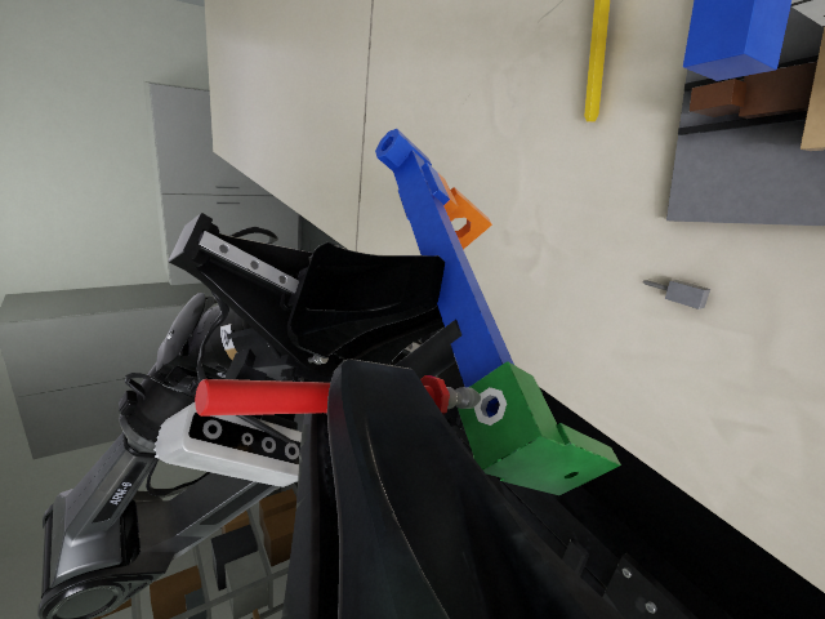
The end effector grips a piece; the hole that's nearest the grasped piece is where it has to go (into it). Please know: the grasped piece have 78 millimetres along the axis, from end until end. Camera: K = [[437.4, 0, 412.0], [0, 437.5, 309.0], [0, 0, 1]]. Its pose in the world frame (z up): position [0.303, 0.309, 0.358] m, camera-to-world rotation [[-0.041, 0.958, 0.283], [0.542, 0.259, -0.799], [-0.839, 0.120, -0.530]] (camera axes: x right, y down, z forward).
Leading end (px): (477, 398)
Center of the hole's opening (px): (490, 406)
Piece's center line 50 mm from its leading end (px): (335, 397)
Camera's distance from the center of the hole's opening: 13.9 cm
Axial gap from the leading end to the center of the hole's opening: 7.2 mm
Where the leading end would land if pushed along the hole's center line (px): (490, 404)
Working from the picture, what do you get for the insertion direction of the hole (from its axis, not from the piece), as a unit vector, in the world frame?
[0.52, -0.05, -0.85]
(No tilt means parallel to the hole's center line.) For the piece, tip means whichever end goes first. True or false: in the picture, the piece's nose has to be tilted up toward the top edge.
False
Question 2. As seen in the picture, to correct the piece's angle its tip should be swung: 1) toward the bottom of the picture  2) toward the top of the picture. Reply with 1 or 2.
1
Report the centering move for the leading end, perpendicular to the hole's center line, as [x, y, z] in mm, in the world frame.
[0.5, 0.3, 0.3]
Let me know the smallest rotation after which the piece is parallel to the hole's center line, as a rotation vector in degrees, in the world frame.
[3, -14, 3]
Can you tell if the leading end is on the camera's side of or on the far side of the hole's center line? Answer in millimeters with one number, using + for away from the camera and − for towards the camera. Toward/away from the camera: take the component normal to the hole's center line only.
0.2
